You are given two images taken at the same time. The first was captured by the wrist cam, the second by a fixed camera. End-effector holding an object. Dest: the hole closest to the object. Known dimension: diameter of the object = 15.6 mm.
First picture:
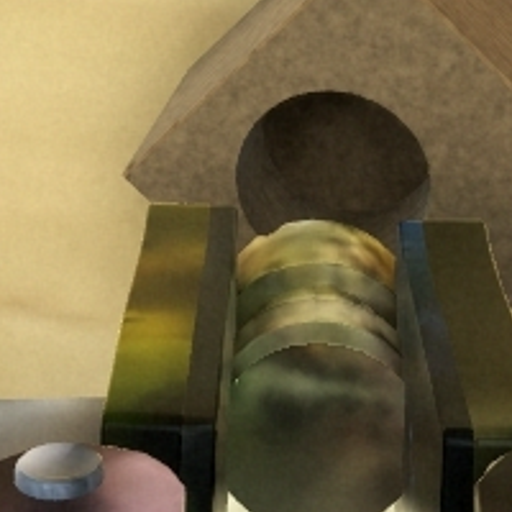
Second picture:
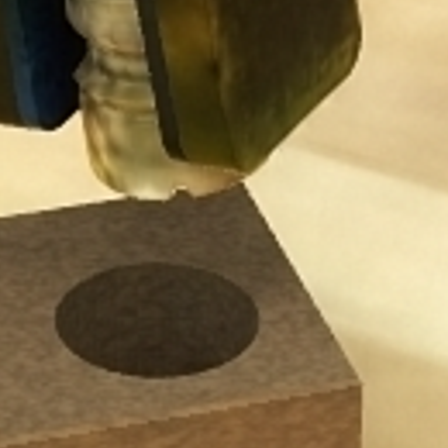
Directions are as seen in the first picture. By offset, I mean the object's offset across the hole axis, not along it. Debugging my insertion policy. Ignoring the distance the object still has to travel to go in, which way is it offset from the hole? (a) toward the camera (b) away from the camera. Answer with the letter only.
b
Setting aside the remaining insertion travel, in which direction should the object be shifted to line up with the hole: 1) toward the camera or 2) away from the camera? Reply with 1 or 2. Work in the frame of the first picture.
1
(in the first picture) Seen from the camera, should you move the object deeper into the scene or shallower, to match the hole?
Shallower
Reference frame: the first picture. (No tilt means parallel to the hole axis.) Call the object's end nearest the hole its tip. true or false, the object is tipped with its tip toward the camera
false
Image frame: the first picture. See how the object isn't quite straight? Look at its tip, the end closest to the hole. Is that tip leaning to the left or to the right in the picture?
Left
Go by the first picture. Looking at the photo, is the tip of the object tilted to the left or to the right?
To the left.
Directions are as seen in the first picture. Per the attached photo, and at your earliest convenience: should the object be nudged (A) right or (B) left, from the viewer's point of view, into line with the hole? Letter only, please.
B
